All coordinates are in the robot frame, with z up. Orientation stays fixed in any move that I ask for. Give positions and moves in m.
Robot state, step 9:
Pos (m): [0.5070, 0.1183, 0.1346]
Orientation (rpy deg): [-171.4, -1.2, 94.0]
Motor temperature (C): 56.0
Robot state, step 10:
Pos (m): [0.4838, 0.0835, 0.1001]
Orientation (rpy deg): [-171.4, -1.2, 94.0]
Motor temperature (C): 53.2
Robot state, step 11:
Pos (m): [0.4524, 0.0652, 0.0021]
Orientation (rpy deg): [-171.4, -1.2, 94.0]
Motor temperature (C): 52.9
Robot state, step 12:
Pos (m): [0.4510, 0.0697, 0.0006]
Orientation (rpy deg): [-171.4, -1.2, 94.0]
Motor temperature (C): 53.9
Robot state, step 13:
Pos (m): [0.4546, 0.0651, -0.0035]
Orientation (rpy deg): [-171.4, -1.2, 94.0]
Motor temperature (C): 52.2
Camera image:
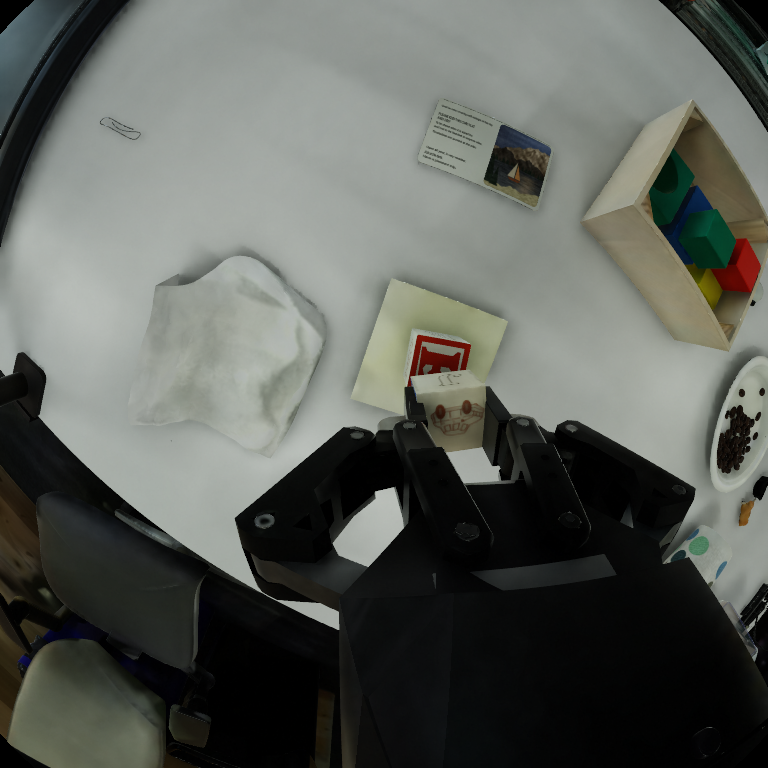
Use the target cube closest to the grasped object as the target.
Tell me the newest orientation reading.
[-171.4, -1.2, 94.0]
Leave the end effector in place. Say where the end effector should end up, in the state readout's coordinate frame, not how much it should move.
[0.4546, 0.0651, -0.0035]
